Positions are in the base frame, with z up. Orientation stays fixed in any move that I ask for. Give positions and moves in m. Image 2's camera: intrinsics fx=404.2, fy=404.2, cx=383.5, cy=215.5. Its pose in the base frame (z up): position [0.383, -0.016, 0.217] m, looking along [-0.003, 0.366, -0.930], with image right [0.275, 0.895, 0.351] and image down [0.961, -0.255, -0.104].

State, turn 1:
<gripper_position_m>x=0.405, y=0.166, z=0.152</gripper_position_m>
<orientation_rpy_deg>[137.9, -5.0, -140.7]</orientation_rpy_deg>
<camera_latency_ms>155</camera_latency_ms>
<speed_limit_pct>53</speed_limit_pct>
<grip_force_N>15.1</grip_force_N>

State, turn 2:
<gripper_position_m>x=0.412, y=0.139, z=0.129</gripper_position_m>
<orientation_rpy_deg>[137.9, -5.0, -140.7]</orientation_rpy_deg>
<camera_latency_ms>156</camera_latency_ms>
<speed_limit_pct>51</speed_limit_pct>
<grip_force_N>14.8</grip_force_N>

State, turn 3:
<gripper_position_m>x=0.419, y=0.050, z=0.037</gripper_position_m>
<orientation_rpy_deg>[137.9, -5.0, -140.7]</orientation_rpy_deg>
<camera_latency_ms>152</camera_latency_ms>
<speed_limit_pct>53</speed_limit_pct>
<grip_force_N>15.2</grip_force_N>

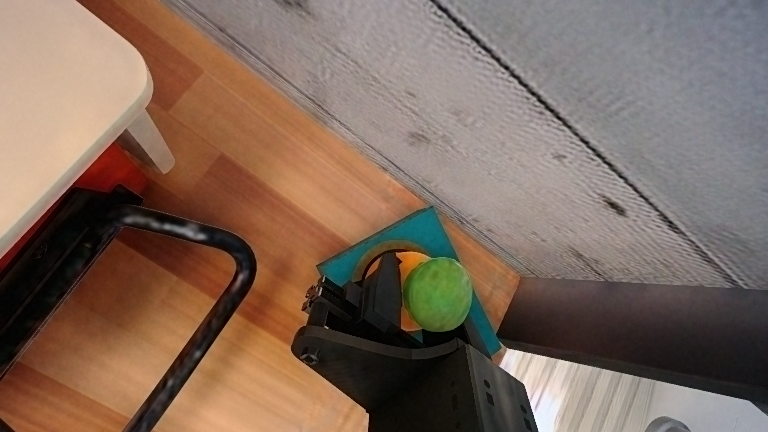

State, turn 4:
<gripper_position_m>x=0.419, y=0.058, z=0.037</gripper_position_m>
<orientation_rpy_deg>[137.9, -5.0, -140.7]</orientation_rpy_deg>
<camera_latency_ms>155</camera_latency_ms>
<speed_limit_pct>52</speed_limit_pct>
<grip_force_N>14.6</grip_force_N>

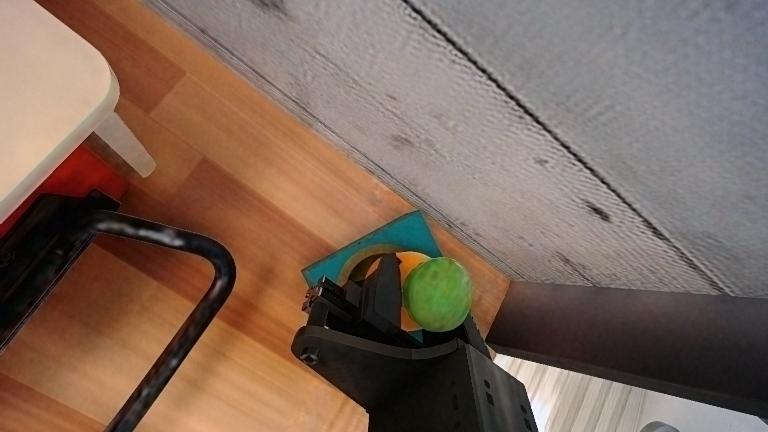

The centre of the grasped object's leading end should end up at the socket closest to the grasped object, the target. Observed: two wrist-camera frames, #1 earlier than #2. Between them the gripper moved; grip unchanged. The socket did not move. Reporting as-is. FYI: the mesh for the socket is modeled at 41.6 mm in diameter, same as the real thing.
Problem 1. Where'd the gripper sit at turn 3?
x=0.419, y=0.050, z=0.037
